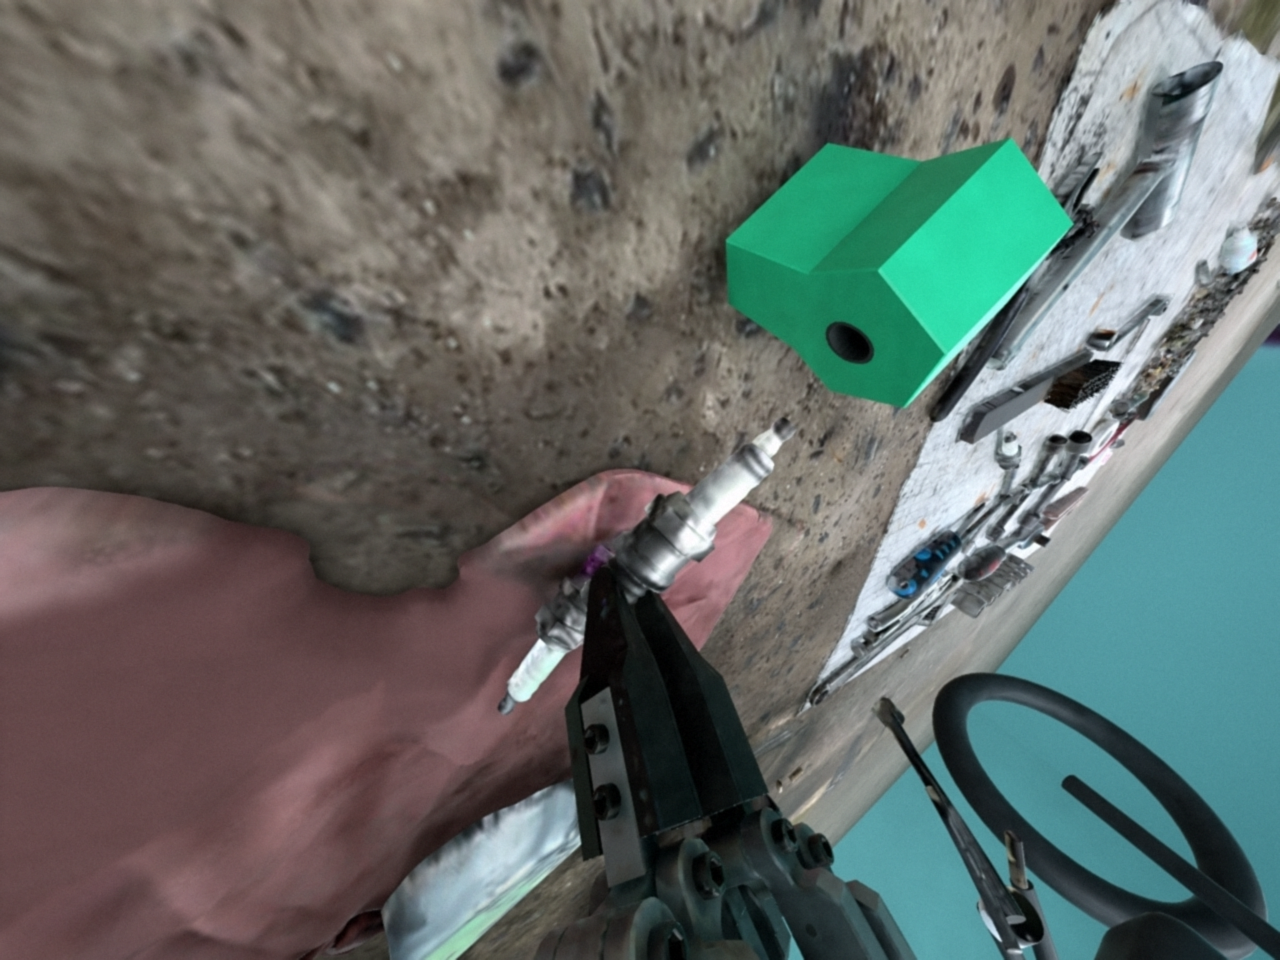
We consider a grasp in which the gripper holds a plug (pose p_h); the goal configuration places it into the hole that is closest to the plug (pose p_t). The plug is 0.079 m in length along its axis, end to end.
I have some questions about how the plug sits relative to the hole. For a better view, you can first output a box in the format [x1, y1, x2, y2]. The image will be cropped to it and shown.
[600, 200, 1010, 610]
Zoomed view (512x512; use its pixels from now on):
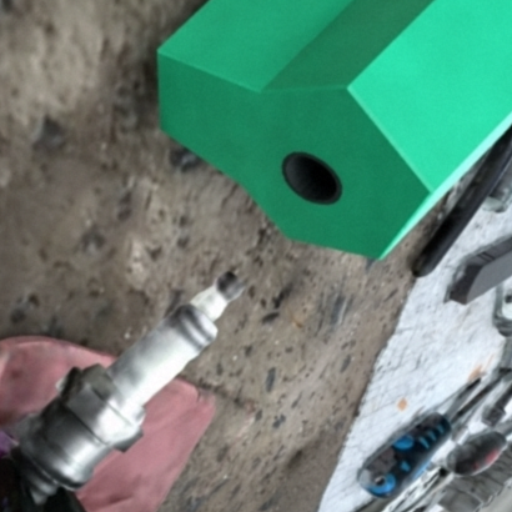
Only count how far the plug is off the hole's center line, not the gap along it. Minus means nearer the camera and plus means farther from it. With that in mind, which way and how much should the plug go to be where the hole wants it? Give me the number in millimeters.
+6.2 mm
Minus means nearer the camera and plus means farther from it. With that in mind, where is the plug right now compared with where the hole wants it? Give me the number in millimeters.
-6.2 mm
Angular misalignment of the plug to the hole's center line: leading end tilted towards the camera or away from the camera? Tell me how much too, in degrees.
11.0 degrees towards
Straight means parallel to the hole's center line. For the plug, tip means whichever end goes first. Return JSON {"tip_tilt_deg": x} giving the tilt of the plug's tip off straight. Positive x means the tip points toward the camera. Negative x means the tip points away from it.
{"tip_tilt_deg": 11.0}
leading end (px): [235, 279]
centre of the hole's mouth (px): [310, 179]
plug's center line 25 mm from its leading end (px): [154, 359]
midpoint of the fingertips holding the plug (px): [23, 466]
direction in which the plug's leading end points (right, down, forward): [0.69, -0.71, -0.12]
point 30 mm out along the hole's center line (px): [224, 265]
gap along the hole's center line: 33.4 mm
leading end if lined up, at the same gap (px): [214, 275]
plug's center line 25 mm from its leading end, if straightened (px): [156, 358]
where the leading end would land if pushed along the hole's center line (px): [337, 176]
